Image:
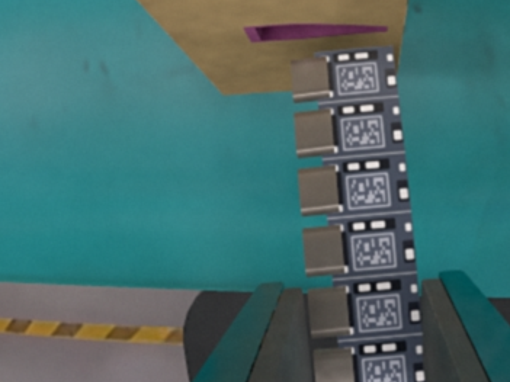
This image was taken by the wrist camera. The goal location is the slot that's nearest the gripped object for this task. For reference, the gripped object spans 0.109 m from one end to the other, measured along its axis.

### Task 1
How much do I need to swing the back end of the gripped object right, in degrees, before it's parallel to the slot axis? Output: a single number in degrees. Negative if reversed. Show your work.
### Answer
Leading end at [341, 50]
50 mm back along its center line: [369, 313]
If it were straight, that would be at [344, 313]
The difference has a component of 23.7 px right
At about 5.56 px/mm, that's 23.7 / 5.56 = 4.3 mm
Its back end leans asin(4.3 / 50) = 5° that way, so its leading end points left
Answer: -5
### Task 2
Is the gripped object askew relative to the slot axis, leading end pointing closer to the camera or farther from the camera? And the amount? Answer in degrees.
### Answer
Farther, 3 degrees
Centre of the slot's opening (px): [316, 30]
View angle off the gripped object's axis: 64 degrees
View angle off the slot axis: 65 degrees
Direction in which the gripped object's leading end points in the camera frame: [-0.10, -0.99, 0.03]
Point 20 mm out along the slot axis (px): [316, 127]
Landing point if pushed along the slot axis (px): [341, 29]
